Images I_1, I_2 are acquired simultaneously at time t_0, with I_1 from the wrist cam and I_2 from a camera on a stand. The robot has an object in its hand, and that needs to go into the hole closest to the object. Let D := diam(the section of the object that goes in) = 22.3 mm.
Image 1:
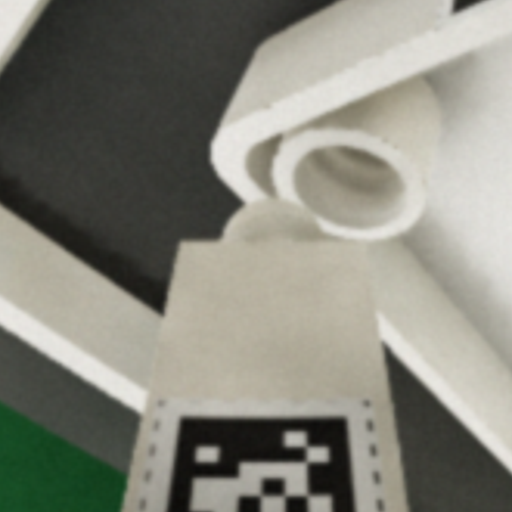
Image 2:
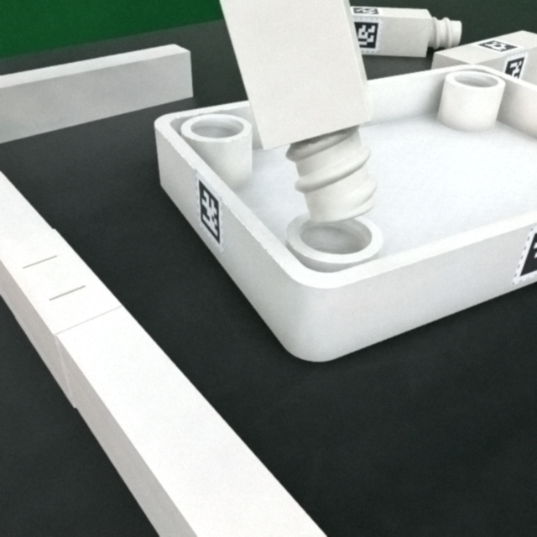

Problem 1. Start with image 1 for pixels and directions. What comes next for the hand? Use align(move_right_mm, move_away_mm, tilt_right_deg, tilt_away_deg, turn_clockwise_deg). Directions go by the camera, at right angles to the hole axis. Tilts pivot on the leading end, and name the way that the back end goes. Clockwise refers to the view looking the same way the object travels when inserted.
align(11.2, -4.6, -10, 24, 0)
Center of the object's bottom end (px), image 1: (273, 240)
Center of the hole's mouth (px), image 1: (348, 189)
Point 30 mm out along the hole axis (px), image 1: (314, 305)
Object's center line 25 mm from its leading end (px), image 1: (272, 313)
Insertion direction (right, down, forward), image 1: [0.31, -0.74, 0.60]
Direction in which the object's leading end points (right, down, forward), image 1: [0.06, -0.48, 0.87]
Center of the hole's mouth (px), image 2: (335, 233)
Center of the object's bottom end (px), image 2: (343, 213)
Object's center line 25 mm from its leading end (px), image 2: (322, 132)
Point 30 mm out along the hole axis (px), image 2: (344, 151)
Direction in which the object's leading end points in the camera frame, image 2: [0.28, 0.92, 0.28]
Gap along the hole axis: 15.2 mm
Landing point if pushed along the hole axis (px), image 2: (339, 254)
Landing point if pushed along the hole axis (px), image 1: (293, 186)
